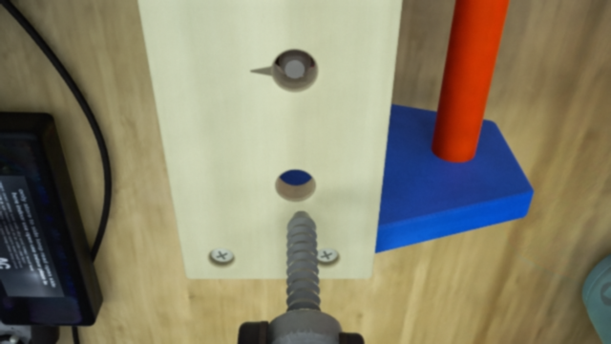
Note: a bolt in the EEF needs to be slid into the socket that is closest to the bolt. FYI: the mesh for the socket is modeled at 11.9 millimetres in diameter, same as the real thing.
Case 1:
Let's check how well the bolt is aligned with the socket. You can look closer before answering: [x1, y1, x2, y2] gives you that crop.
[210, 110, 410, 310]
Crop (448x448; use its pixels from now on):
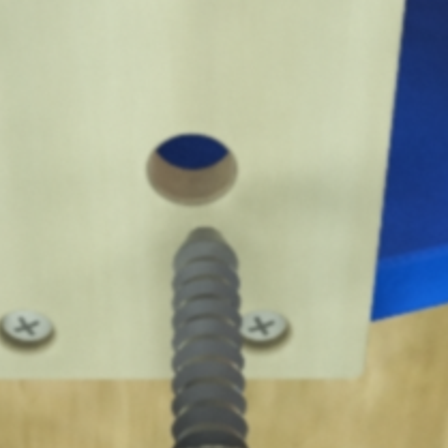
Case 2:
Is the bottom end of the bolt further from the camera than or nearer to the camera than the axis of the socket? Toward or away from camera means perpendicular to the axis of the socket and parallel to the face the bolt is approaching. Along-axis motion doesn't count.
Further
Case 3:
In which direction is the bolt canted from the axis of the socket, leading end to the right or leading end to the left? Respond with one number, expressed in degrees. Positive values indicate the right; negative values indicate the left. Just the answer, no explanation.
-1
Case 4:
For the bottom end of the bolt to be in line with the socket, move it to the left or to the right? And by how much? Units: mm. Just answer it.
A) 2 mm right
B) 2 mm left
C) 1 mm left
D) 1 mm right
B
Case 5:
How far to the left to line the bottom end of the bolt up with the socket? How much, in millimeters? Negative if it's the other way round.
+2
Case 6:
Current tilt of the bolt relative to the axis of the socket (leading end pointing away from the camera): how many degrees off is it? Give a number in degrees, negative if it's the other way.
-4
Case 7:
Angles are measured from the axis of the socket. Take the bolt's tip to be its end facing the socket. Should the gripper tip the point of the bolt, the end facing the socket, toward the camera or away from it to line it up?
Away from it
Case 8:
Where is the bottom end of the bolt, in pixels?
(204, 241)
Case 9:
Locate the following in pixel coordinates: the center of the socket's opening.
(191, 170)
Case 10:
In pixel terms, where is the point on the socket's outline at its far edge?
(191, 204)
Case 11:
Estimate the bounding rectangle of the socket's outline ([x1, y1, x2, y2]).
[149, 136, 234, 203]
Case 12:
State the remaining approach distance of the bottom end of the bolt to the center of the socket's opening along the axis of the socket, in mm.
10 mm
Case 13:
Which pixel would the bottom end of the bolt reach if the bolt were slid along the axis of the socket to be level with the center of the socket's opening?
(204, 195)
